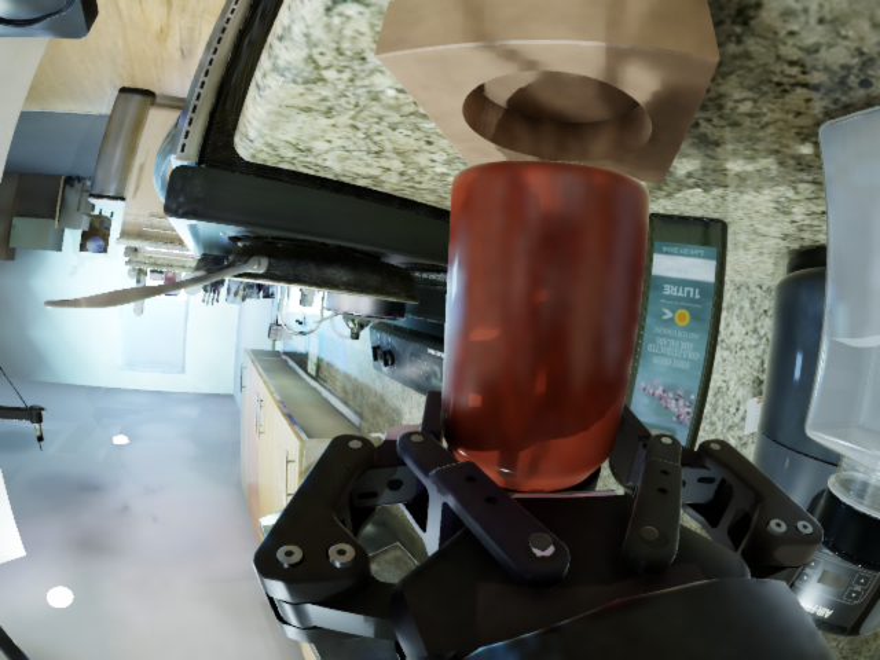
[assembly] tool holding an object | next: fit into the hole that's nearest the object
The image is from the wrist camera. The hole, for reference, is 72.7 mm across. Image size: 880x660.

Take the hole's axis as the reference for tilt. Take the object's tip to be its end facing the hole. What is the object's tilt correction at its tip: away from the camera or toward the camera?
The tip needs 11° away from the camera.

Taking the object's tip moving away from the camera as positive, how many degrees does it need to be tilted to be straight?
11°

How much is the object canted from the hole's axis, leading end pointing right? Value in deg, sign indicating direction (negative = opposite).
-3

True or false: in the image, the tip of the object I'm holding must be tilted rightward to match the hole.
True
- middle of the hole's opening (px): x=556, y=124
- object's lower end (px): x=551, y=178
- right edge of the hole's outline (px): x=649, y=138
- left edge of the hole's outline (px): x=463, y=117
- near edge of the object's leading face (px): x=553, y=158
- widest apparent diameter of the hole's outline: 190 px
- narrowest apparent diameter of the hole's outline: 88 px
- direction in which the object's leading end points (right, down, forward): [0.04, -0.97, -0.23]
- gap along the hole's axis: 23.4 mm
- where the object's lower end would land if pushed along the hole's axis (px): x=555, y=122
